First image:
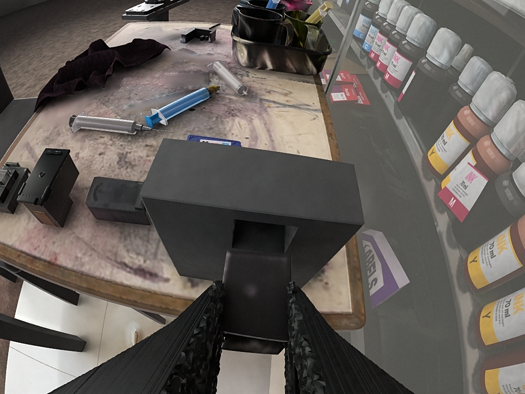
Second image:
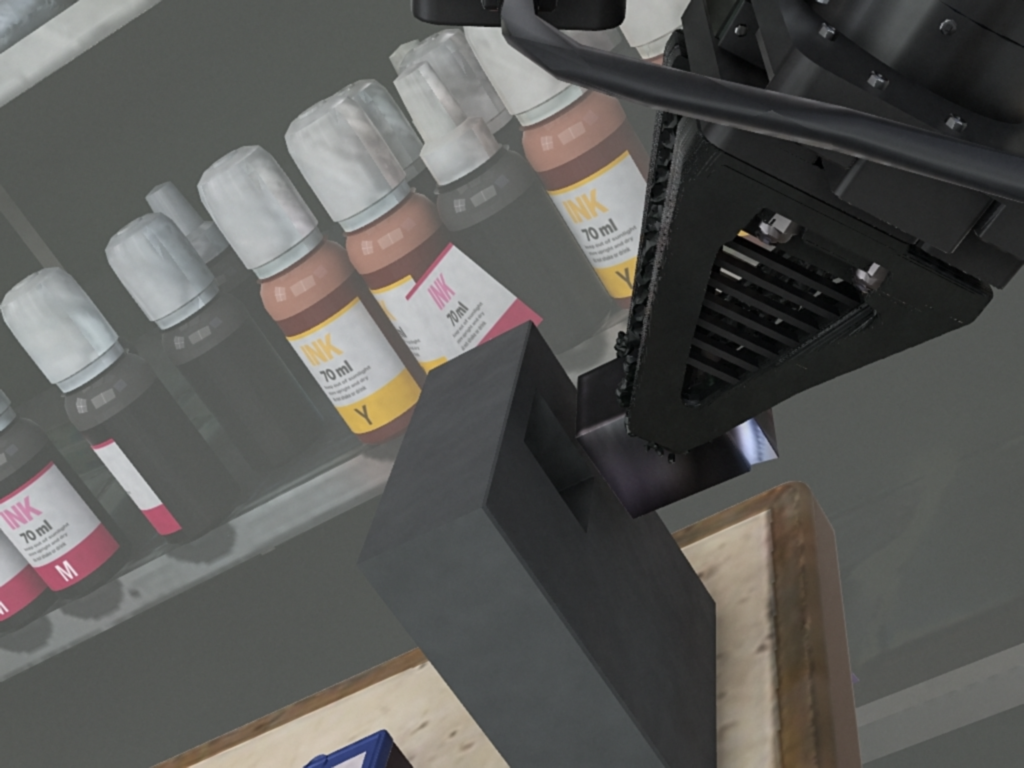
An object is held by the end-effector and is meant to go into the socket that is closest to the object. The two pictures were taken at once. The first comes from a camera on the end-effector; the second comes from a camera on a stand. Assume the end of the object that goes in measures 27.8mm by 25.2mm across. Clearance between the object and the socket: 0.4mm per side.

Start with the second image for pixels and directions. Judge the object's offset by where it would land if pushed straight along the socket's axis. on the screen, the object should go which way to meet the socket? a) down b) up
b
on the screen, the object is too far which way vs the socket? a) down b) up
a
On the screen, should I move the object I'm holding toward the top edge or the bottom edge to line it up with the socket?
top
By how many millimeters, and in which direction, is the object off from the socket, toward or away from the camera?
0.9 mm away from the camera
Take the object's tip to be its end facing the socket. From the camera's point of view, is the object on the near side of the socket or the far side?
The far side.
